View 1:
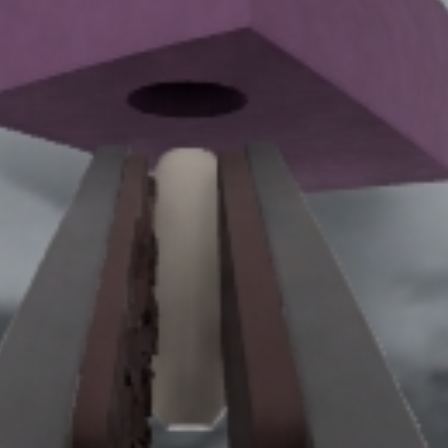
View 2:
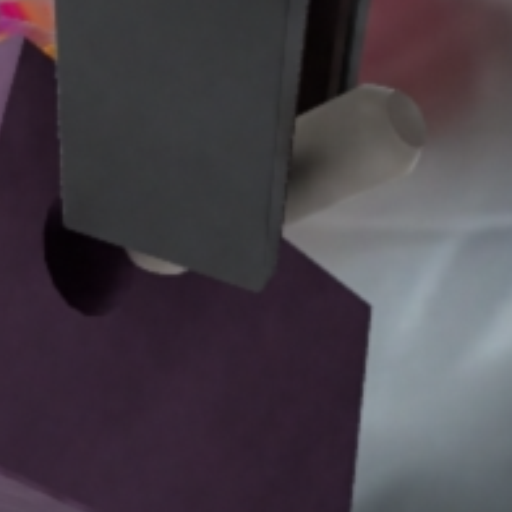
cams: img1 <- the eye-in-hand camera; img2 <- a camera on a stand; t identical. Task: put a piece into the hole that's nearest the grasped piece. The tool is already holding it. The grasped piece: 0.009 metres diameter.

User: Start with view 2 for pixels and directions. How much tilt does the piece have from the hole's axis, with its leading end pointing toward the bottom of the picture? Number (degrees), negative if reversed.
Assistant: 11
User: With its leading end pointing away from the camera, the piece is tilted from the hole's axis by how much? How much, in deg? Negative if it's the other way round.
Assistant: 5
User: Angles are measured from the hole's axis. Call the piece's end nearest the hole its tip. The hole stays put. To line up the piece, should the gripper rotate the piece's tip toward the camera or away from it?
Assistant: Rotate the tip 5° toward the camera.
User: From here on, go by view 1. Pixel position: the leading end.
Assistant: (188, 156)
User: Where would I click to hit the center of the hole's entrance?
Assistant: (187, 100)
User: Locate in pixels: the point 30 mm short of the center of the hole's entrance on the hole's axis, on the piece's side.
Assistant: (185, 347)
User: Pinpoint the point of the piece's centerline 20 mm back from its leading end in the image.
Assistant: (189, 316)
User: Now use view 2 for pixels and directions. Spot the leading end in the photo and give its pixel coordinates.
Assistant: (142, 241)
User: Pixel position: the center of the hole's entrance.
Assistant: (90, 249)
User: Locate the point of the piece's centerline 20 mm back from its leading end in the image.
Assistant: (288, 173)
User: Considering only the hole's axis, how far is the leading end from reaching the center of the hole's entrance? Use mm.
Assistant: 7.0 mm
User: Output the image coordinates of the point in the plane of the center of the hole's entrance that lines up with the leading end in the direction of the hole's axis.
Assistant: (92, 250)
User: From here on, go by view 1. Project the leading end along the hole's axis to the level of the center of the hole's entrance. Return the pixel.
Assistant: (189, 101)
